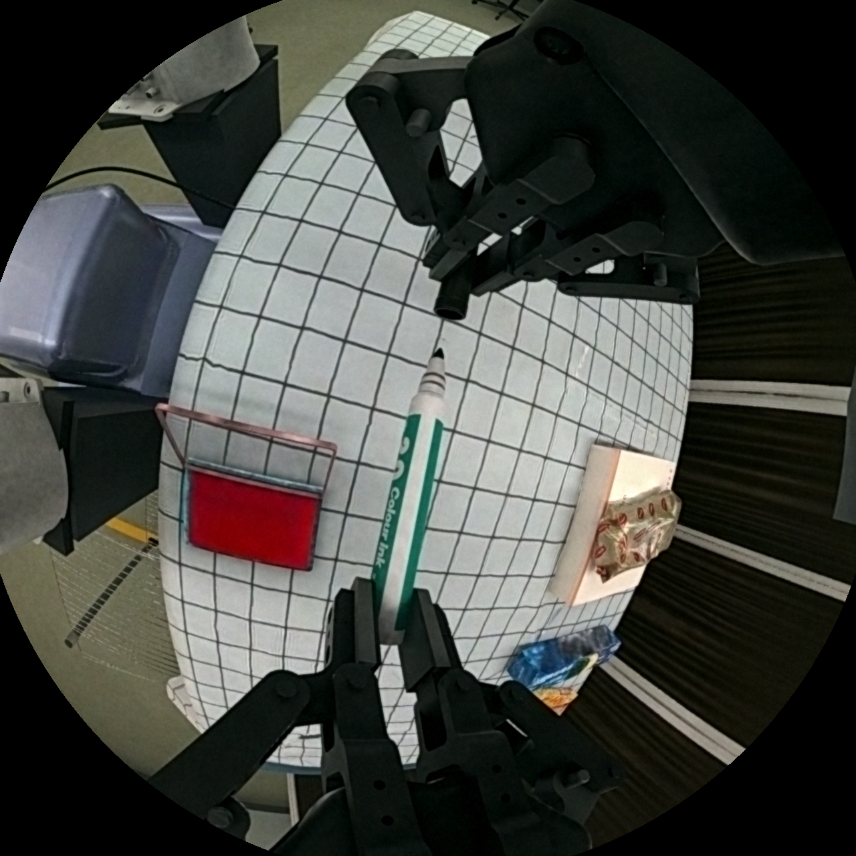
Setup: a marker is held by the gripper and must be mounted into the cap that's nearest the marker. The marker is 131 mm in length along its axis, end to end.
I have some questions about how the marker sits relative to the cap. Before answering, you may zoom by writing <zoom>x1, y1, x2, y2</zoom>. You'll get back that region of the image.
<zoom>390, 300, 500, 410</zoom>
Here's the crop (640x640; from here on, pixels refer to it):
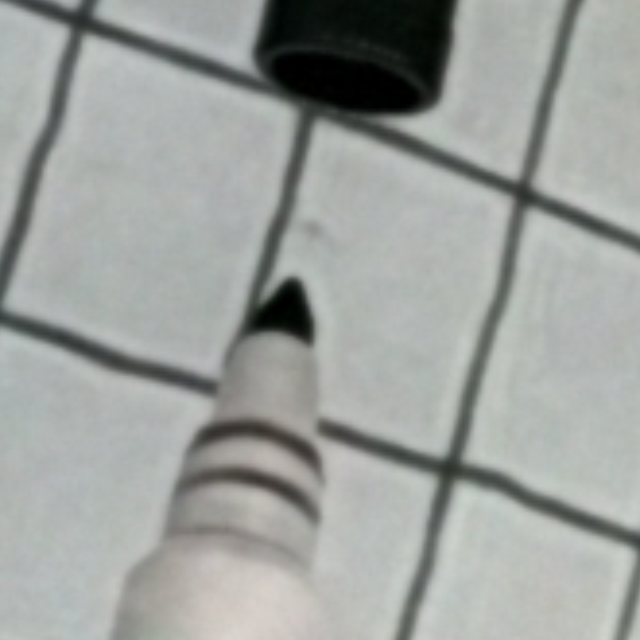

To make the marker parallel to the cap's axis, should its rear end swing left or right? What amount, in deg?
1.0° left

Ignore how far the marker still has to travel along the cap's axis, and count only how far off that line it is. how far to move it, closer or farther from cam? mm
closer, 7.3 mm

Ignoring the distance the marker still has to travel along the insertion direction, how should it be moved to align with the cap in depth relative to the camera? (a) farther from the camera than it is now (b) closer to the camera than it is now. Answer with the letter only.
b

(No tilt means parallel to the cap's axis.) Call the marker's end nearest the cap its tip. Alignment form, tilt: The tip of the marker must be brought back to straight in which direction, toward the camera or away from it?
The tip must be brought back 24.3° toward the camera.

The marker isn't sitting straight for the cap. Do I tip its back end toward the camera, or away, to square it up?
Away

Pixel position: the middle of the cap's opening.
[344, 83]

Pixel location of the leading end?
[293, 281]

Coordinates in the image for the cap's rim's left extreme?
[268, 65]

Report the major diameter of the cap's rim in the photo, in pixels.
156

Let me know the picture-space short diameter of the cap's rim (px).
53

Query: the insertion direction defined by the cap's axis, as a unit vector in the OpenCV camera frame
[0.23, -0.97, -0.02]

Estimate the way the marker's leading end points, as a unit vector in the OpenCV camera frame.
[0.18, -0.90, 0.40]

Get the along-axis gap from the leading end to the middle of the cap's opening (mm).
15.8

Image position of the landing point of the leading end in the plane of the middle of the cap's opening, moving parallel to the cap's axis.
[333, 110]

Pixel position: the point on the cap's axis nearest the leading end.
[303, 261]

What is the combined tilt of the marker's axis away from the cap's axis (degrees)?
24.4
